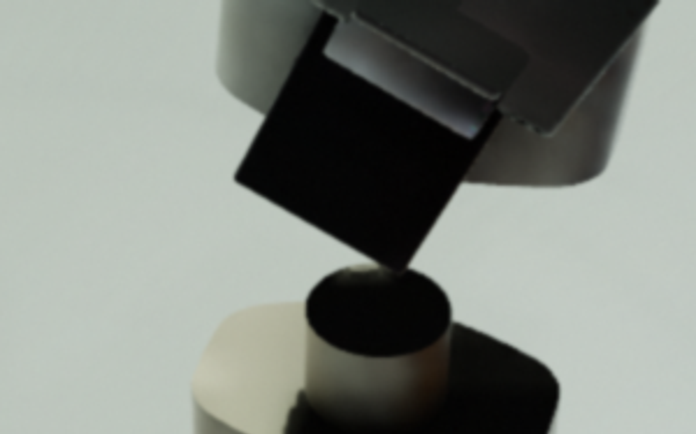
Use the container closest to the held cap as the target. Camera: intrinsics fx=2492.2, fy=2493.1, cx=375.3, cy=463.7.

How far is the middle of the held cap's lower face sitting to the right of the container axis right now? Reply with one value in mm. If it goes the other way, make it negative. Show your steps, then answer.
Leading end at (422, 86), container at (378, 308)
Gap along the axis ≈ 35.3 mm
Pushed straight on, it lands at (411, 326)
Its miss has a component of 33.7 px right
Scale that way ≈ 8.21 px/mm
Offset = 33.7 / 8.21 = 4.1 mm
So: 4.1
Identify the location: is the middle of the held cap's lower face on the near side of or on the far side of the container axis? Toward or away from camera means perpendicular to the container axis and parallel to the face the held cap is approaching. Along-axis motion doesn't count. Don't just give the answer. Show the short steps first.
Leading end at (422, 86), container at (378, 308)
Gap along the axis ≈ 35.3 mm
Pushed straight on, it lands at (411, 326)
Its miss has a component of 16.8 px to the near side
Scale that way ≈ 5.33 px/mm
Offset = 16.8 / 5.33 = 3.2 mm
So: near side
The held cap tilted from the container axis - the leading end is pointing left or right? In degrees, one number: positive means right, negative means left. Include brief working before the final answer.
Leading end at (422, 86)
10 mm back along its center line: (434, 12)
If it were straight, that would be at (425, 9)
The difference has a component of 9.4 px right
At about 9.2 px/mm, that's 9.4 / 9.2 = 1.0 mm
Its rear end leans asin(1.0 / 10) = 6° that way, so its leading end points left
So: -6
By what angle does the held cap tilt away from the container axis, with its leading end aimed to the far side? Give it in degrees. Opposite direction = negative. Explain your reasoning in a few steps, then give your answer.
Leading end at (422, 86)
10 mm back along its center line: (434, 12)
If it were straight, that would be at (425, 9)
The difference has a component of 1.8 px to the near side
At about 5.15 px/mm, that's 1.8 / 5.15 = 0.3 mm
Its rear end leans asin(0.3 / 10) = 2° that way, so its leading end points to the far side
So: 2
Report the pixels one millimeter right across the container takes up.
8.2
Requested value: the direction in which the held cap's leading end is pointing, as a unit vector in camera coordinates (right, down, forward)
[-0.12, 0.69, 0.71]
